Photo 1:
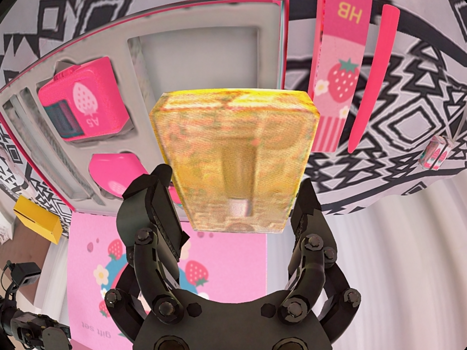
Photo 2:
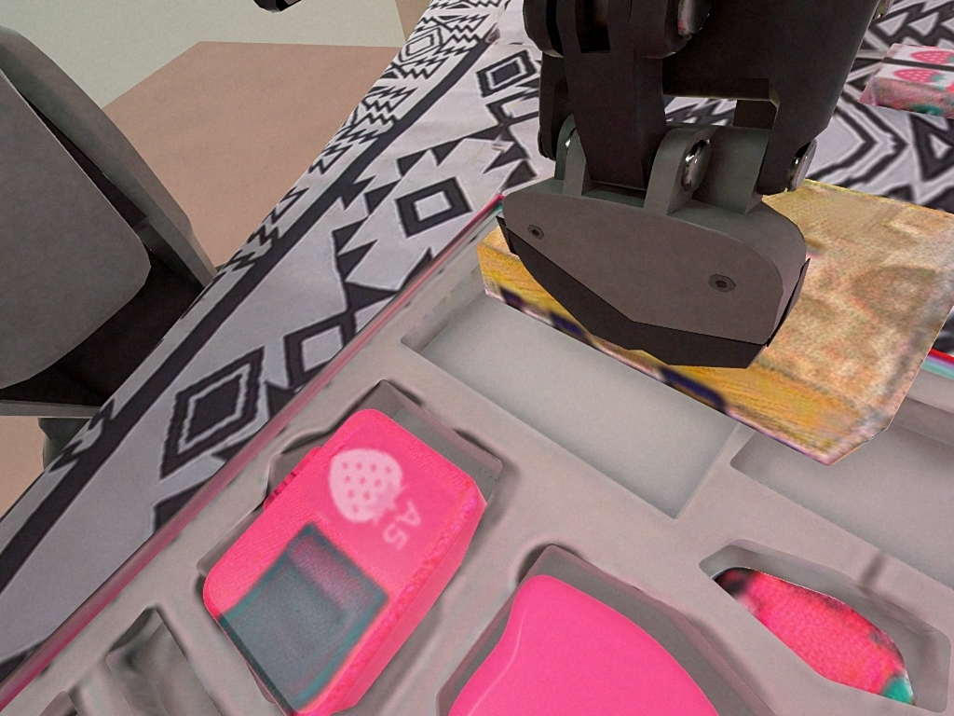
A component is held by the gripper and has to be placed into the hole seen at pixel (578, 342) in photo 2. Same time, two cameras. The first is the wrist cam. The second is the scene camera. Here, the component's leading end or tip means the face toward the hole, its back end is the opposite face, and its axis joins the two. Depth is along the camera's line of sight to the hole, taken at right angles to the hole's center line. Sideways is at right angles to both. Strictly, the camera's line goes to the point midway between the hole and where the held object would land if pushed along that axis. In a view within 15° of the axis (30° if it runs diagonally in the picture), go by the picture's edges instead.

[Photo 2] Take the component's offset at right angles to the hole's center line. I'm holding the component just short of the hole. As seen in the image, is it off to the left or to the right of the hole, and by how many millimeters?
To the right, 34.2 mm
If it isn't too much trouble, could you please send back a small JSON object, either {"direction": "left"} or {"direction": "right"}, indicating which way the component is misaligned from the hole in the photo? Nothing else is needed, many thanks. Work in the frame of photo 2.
{"direction": "right"}
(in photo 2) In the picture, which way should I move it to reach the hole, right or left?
left
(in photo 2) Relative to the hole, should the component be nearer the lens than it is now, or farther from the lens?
Nearer
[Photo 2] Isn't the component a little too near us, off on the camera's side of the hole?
No
